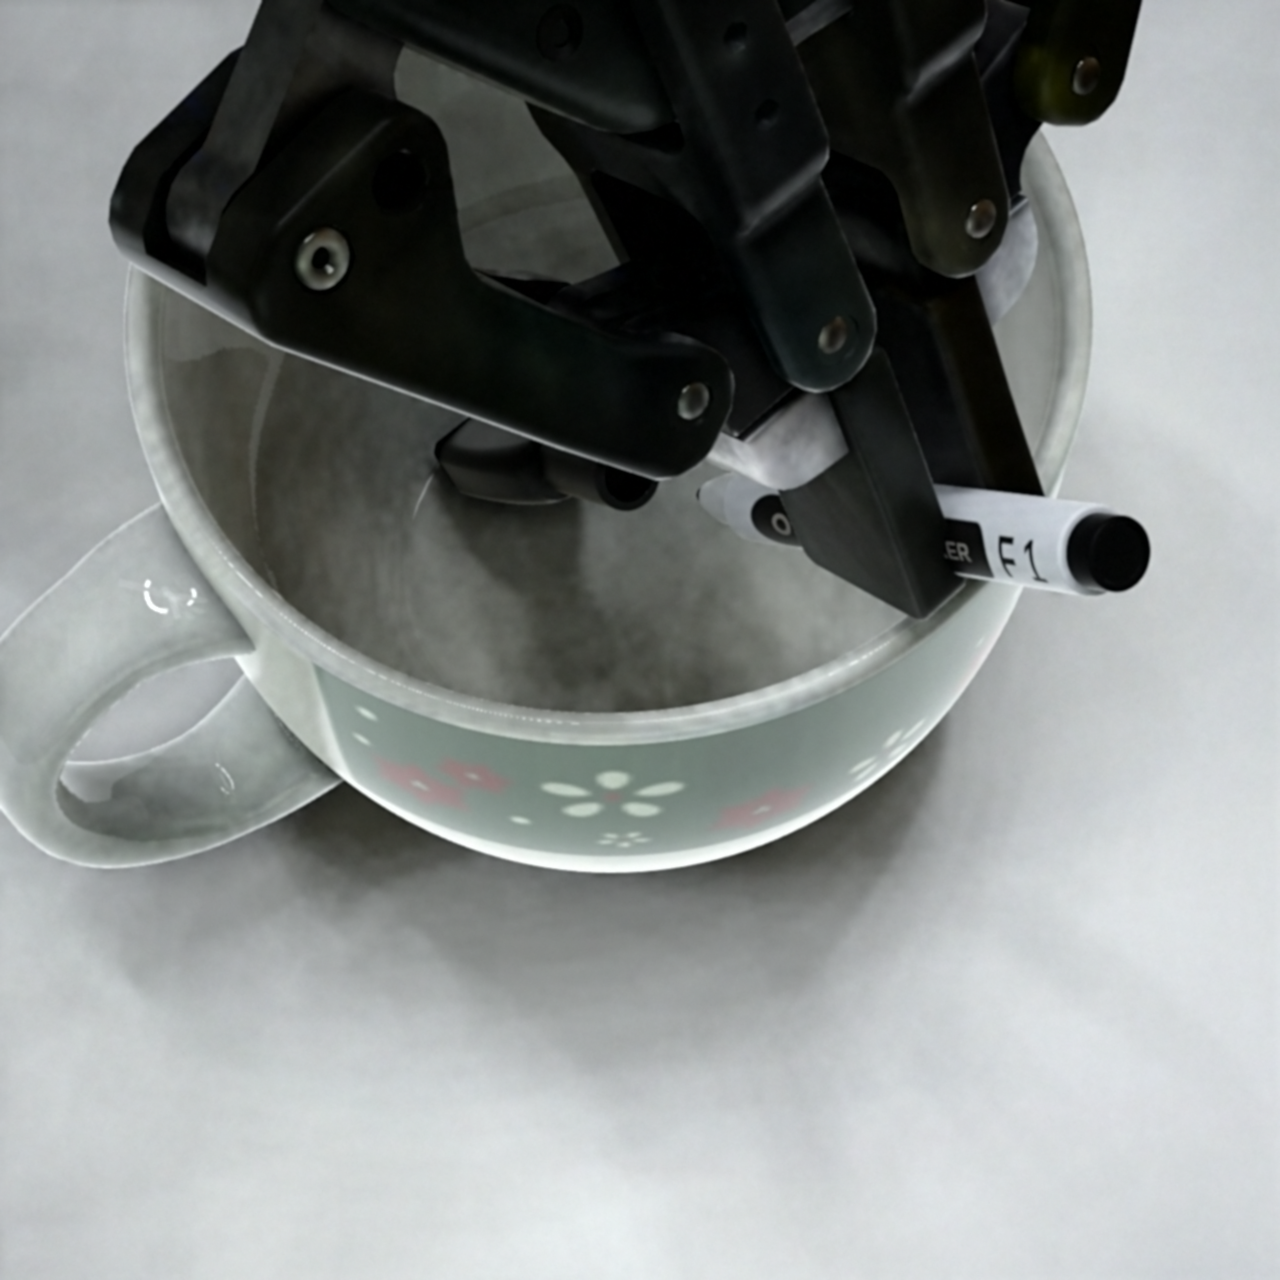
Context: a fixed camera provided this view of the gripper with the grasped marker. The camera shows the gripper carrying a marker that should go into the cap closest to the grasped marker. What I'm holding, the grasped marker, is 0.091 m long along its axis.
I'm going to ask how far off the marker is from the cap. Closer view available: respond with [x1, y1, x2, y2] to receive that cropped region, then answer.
[560, 340, 790, 570]
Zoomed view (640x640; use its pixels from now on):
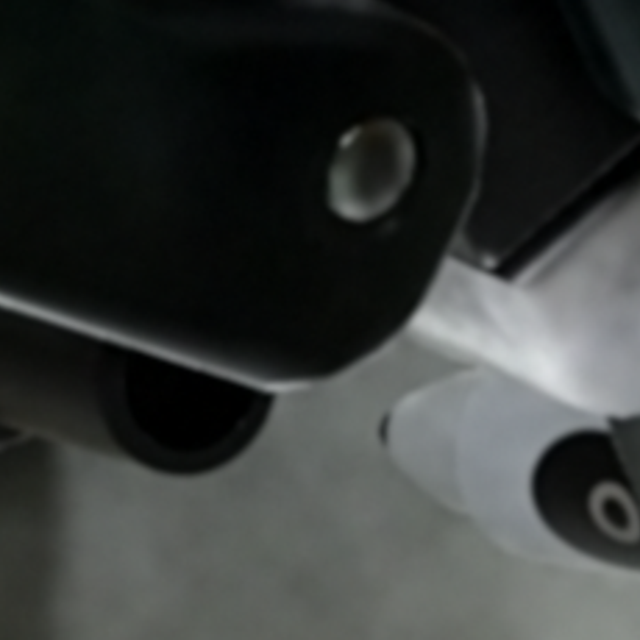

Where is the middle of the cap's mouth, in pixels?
(191, 377)

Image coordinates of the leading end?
(382, 428)

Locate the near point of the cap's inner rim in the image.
(128, 358)

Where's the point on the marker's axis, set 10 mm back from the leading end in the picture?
(485, 442)

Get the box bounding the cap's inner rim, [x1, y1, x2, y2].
[125, 303, 258, 451]

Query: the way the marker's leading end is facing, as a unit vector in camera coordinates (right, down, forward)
[-0.47, -0.12, 0.88]

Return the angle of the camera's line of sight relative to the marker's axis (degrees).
29.4

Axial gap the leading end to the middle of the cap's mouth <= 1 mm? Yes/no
no

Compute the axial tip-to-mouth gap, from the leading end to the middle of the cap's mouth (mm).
15

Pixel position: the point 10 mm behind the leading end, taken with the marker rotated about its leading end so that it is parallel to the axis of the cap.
(486, 458)

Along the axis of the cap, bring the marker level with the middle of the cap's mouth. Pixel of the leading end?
(234, 385)

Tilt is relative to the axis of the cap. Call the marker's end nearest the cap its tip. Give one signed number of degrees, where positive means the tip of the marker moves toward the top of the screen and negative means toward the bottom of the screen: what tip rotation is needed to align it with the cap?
3.9

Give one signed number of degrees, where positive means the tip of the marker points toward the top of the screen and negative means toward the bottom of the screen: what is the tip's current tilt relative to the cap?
-3.9

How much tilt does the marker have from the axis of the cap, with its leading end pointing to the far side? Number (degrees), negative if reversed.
1.3

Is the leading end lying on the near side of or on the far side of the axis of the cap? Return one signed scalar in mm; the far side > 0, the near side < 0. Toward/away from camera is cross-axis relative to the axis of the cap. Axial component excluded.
2

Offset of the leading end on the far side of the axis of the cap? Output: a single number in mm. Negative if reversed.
2

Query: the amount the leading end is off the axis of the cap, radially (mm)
2
